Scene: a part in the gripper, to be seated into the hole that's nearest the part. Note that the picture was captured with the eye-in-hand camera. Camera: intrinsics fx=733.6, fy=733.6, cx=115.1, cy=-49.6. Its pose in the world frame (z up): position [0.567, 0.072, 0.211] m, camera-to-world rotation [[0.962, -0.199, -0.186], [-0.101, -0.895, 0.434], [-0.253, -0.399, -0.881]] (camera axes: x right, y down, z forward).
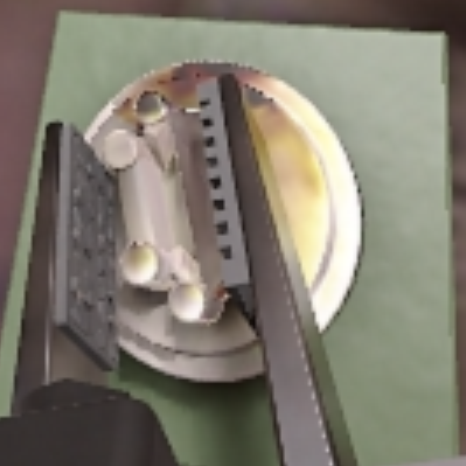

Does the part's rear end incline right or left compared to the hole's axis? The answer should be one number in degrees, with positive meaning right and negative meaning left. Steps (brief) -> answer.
Leading end at [206, 209]
20 mm back along its center line: [183, 198]
If it were straight, that would be at [191, 200]
The difference has a component of 8.6 px left
At about 4.85 px/mm, that's 8.6 / 4.85 = 1.8 mm
Its rear end leans asin(1.8 / 20) = 5° that way, so its leading end points right
Answer: -5
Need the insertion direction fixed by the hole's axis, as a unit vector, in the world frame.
[0.00, 0.00, -1.00]
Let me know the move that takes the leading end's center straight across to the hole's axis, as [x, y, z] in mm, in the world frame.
[-0.2, 1.0, 0.0]
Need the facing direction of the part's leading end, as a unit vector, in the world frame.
[0.09, -0.03, -1.00]
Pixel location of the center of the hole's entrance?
[213, 210]
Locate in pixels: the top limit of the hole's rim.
[205, 69]
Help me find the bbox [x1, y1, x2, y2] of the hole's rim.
[75, 70, 364, 375]
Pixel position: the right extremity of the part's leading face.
[360, 204]
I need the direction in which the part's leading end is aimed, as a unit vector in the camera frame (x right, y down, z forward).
[0.34, 0.41, 0.85]
